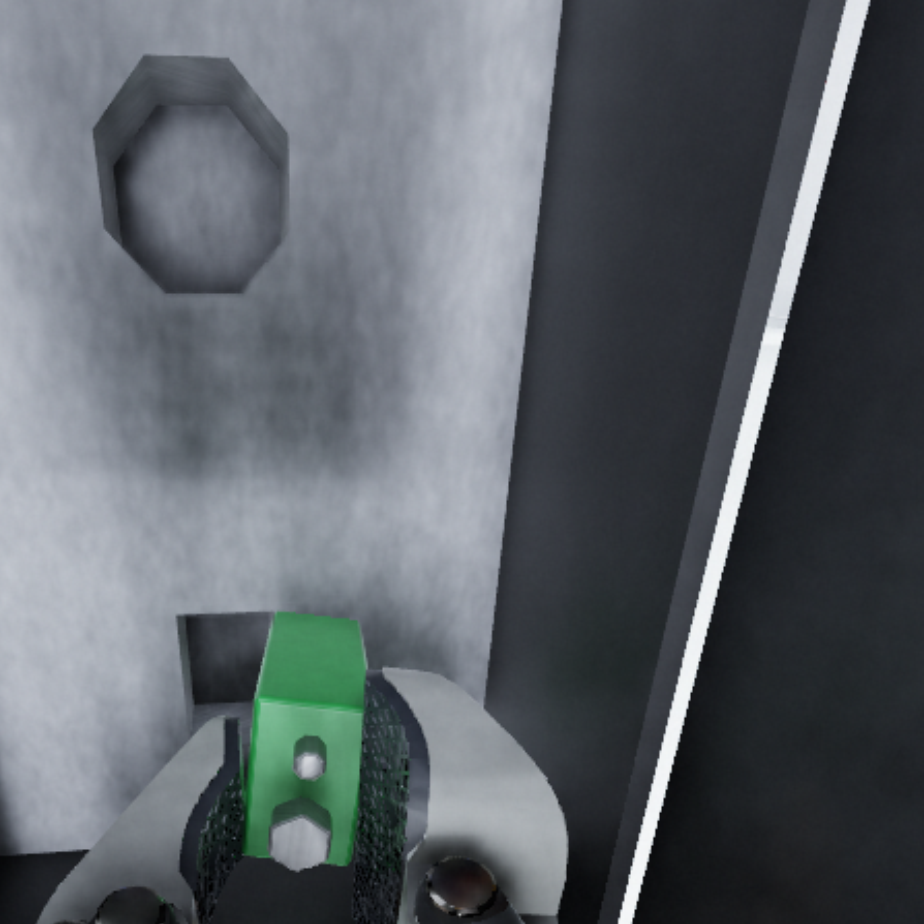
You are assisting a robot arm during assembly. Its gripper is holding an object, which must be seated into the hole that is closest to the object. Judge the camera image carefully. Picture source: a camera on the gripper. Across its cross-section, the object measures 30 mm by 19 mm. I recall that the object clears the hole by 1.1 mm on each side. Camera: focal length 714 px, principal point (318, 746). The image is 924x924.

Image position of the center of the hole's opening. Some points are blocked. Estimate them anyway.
(230, 681)
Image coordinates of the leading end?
(309, 679)
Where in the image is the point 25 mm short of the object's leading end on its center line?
(307, 724)
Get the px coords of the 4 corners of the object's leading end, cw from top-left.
(273, 608), (361, 619), (342, 743), (261, 734)
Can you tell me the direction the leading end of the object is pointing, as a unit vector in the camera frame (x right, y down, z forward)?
[0.00, -0.44, 0.90]
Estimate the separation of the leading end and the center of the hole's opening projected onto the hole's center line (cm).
0.3 cm
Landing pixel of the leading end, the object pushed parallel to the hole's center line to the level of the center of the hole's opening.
(308, 674)
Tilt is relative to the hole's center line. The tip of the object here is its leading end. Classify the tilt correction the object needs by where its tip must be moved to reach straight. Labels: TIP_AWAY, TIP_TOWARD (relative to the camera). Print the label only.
TIP_TOWARD
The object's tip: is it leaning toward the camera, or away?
away
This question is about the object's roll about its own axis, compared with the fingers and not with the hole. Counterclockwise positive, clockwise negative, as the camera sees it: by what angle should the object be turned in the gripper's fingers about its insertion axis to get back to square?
7°
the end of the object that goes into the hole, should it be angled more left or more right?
left
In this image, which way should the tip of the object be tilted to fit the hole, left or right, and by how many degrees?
Left, 7 degrees
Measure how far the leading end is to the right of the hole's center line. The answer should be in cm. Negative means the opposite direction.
1.8
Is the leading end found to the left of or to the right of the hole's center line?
Right
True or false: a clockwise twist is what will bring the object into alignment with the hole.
False
